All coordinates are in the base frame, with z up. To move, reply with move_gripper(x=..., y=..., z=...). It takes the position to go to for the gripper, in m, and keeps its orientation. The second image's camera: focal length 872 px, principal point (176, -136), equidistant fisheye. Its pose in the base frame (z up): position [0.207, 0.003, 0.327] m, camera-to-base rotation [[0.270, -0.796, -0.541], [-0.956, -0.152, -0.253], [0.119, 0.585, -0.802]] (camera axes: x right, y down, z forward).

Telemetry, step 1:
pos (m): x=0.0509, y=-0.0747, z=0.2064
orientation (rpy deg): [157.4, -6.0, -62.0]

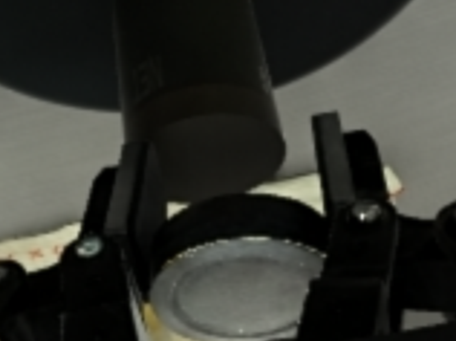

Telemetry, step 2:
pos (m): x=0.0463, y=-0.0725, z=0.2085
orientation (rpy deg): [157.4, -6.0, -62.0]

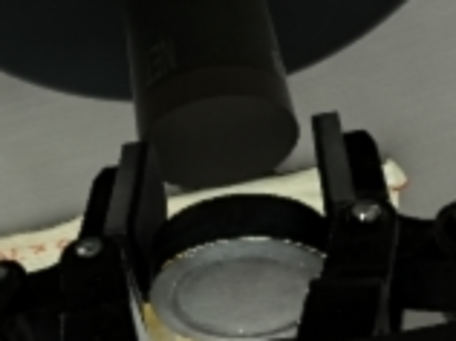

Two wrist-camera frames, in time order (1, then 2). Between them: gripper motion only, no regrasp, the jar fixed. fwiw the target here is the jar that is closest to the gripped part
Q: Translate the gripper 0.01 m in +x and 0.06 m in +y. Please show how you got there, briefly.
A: Now at x=0.0463, y=-0.0725, z=0.2085
Move by x=0.0100, y=0.0600, z=0.0000
x: 0.0463 + 0.0100 = 0.0563
y: -0.0725 + 0.0600 = -0.0125
z: 0.2085 + 0.0000 = 0.2085
Answer: move_gripper(x=0.0563, y=-0.0125, z=0.2085)

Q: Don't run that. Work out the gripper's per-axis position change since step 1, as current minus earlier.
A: x=-0.0046, y=0.0022, z=0.0021

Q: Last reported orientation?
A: [157.4, -6.0, -62.0]
